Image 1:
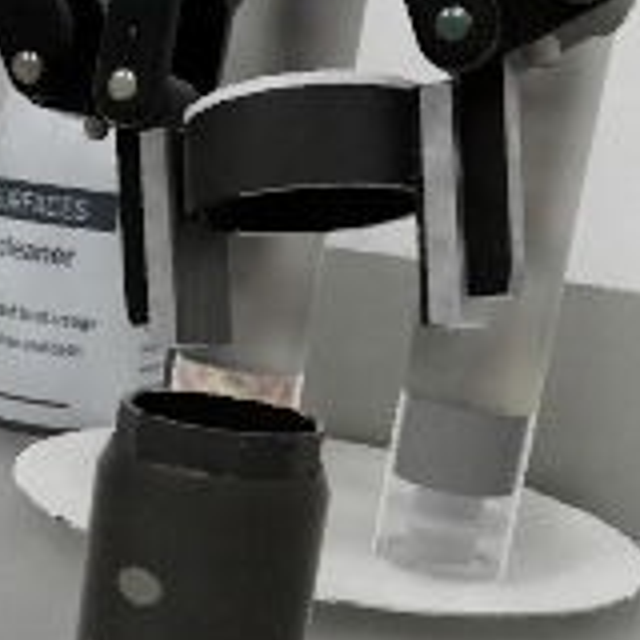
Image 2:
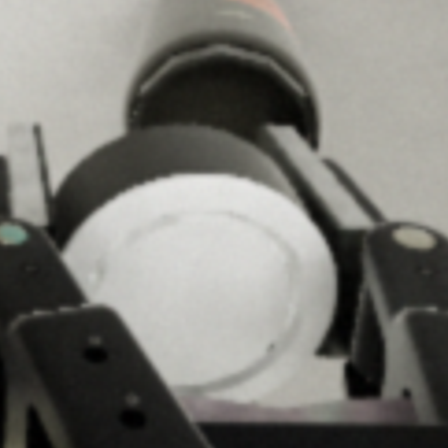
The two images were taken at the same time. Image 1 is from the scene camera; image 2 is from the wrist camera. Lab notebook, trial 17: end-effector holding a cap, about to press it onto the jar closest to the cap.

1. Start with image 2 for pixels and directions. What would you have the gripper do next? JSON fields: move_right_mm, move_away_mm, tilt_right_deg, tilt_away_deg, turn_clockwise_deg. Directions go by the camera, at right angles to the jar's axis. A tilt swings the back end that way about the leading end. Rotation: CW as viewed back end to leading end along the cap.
{"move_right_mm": 8.9, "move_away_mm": -4.5, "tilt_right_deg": -14, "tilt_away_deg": -9, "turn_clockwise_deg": 0}
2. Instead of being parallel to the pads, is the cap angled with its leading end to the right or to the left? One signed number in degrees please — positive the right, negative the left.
0
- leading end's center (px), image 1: [312, 211]
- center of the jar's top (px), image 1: [222, 411]
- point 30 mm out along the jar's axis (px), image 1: [248, 234]
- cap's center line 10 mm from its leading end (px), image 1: [309, 151]
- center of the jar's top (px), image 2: [221, 141]
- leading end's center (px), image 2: [168, 238]
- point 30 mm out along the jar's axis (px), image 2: [225, 203]
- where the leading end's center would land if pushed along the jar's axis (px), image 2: [174, 161]
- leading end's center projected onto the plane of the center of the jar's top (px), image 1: [279, 418]
